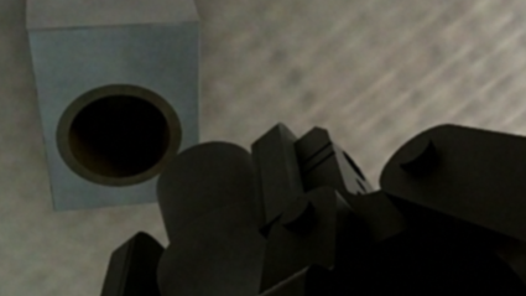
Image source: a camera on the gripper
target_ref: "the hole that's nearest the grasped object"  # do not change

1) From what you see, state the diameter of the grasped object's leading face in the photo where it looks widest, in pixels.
105 px
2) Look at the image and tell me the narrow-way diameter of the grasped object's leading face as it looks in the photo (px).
73 px
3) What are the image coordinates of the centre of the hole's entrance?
(120, 137)
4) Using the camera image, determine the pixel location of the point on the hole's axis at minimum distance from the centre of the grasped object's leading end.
(130, 213)
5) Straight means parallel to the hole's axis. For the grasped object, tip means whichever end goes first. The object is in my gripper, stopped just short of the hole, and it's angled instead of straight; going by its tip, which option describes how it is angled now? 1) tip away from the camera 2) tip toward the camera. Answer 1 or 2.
2
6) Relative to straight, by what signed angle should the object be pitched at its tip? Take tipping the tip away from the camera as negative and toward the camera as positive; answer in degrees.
-7°
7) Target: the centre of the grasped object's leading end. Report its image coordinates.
(206, 178)
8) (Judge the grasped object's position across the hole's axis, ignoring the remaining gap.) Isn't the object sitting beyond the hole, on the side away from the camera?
No
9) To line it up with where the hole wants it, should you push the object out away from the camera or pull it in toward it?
Push out
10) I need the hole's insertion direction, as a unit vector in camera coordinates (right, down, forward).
[-0.22, -0.65, 0.73]
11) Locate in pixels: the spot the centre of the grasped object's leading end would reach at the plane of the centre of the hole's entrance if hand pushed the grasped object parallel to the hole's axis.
(187, 105)
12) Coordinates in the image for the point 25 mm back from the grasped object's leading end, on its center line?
(241, 270)
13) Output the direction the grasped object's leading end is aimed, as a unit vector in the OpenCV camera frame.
[-0.31, -0.71, 0.63]
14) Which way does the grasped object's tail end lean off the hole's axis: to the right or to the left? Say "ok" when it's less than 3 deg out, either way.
Right
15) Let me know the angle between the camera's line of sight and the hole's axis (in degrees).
35 deg
